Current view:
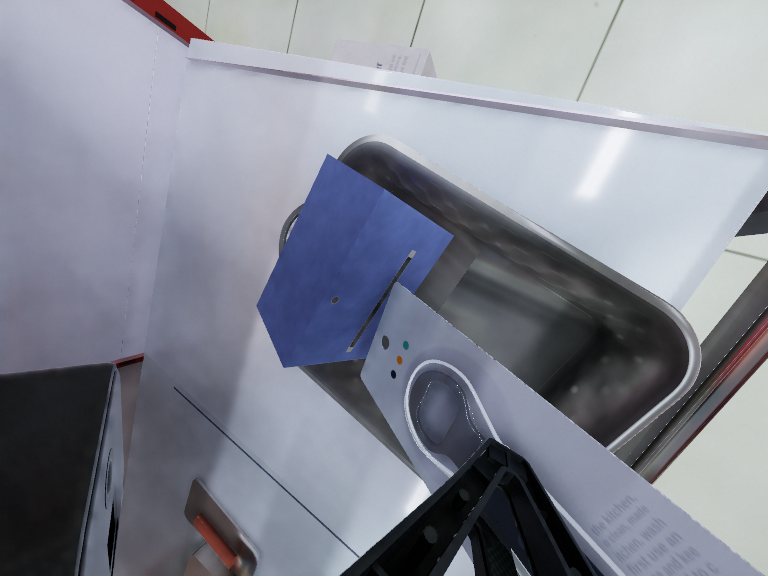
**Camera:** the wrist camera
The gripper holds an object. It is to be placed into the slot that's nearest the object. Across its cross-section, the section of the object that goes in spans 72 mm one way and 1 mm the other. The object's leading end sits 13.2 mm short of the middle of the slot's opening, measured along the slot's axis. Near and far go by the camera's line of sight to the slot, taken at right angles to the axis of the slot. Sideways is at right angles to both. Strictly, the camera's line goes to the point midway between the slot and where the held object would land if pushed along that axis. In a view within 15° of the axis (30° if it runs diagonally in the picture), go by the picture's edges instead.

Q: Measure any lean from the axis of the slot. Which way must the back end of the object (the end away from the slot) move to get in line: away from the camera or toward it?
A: Away from the camera
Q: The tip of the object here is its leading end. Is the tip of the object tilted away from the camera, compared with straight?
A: Yes
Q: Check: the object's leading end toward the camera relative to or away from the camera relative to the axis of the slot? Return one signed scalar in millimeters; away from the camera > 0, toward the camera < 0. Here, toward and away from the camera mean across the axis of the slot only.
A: 1.4
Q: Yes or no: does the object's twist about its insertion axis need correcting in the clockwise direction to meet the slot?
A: Yes
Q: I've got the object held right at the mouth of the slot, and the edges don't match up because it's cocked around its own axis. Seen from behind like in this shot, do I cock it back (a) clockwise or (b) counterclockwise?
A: a
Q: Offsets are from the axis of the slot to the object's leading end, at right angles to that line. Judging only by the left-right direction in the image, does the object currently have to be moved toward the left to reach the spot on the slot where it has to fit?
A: No
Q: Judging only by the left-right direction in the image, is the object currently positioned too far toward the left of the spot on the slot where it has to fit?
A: Yes
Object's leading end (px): (376, 331)
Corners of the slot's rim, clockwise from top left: (407, 256), (411, 258), (353, 347), (348, 347)
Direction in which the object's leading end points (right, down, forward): [-0.50, -0.45, 0.74]
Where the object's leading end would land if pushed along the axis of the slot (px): (365, 318)
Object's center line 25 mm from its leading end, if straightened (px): (400, 361)
